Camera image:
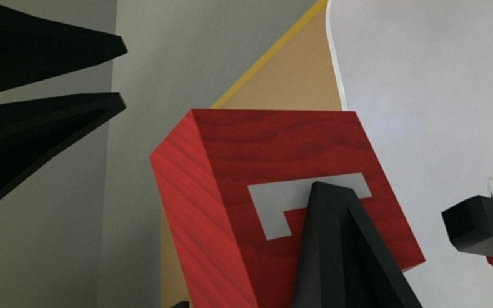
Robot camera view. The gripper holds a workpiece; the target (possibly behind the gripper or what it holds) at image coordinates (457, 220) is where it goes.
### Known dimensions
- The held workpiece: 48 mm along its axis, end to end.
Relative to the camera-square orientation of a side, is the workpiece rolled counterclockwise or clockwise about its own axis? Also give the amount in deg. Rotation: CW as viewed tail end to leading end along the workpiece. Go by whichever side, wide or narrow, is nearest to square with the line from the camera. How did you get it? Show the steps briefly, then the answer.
Across its leading end, its midline runs from [332, 129] to [397, 275]
Square to the camera, that would run from [349, 120] to [377, 280]
So it's rolled about 18° counterclockwise
Final answer: Counterclockwise, 18°

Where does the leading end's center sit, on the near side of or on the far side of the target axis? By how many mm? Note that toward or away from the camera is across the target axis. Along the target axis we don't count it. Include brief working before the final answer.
Leading end at [363, 198], target at [457, 220]
Gap along the axis ≈ 28.1 mm
Pushed straight on, it lands at [434, 213]
Its miss has a component of 24.0 px to the far side
Scale that way ≈ 2.99 px/mm
Offset = 24.0 / 2.99 = 8.0 mm
Final answer: Far side, 8.0 mm

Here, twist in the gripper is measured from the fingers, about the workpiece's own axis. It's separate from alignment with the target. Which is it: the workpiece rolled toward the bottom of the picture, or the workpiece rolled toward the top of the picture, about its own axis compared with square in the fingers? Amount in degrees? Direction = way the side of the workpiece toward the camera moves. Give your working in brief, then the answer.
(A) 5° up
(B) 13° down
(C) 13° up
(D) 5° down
Across its leading end, its midline runs from [332, 129] to [397, 275]
Square in the fingers, that would run from [336, 126] to [391, 278]
So it's rolled about 5° toward the top of the picture
Final answer: A

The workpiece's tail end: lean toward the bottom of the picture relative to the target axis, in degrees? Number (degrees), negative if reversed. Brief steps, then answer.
Leading end at [363, 198]
30 mm back along its center line: [271, 214]
If it were straight, that would be at [263, 177]
The difference has a component of 33.5 px toward the bottom of the picture
At about 4.78 px/mm, that's 33.5 / 4.78 = 7.0 mm
Its tail end leans asin(7.0 / 30) = 13° that way, so its leading end points toward the top of the picture
Final answer: 13

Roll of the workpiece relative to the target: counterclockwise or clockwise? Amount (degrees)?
Counterclockwise, 6°

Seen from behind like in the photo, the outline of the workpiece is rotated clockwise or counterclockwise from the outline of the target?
counterclockwise

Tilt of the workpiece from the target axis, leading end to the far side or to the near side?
Far side

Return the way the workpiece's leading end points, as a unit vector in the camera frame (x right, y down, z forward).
[0.70, 0.00, 0.72]

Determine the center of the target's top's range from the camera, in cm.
15.1 cm

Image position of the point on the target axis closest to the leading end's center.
[385, 205]
